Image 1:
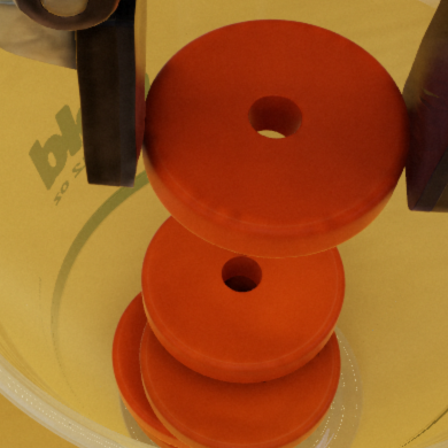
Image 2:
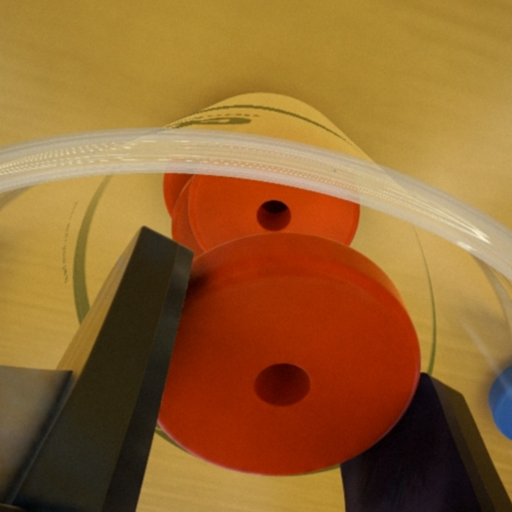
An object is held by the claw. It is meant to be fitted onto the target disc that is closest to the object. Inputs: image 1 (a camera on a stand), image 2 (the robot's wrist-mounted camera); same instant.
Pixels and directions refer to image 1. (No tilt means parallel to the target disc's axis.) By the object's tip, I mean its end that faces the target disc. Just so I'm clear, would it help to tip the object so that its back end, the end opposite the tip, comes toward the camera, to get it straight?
Yes
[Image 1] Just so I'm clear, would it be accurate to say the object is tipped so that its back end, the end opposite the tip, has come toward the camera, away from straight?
No
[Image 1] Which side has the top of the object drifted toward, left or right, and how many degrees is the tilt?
Right, 3°
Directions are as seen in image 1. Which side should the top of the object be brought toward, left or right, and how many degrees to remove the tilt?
Left, 3°
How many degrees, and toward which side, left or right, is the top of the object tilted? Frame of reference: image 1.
3 degrees, right
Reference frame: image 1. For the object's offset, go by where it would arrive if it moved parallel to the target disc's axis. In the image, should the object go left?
Yes
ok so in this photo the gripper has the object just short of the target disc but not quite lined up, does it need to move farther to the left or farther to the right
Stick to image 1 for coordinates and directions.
farther to the left
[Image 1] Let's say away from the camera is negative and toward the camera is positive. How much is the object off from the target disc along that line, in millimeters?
-1.5 mm
